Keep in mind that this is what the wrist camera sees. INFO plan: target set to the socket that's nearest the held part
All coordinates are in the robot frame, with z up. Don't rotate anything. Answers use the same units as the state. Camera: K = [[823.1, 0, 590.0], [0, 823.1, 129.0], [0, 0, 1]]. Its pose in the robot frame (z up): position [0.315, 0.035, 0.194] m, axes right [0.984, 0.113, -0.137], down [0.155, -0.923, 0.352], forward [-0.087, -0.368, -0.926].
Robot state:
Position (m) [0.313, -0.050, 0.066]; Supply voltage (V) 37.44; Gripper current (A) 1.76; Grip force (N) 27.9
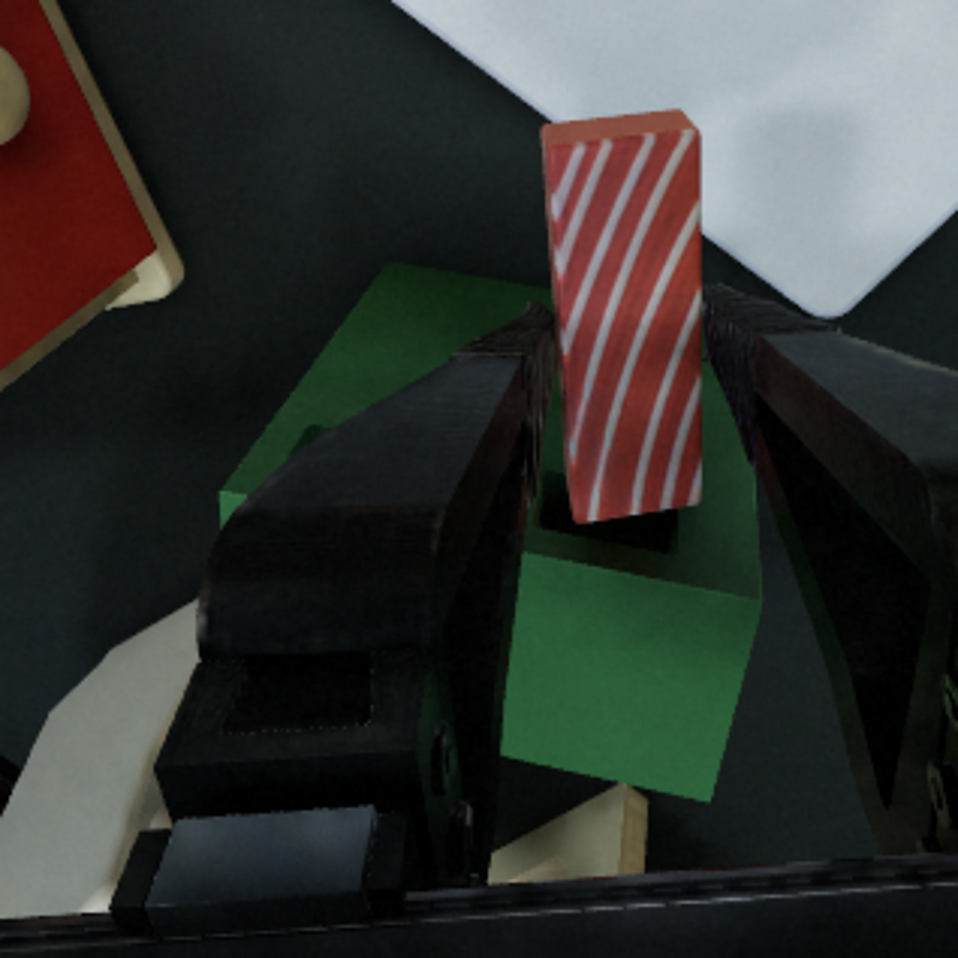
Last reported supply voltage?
37.44 V
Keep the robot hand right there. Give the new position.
[0.313, -0.050, 0.066]
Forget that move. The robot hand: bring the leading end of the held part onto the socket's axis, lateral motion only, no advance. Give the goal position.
[0.309, -0.050, 0.066]
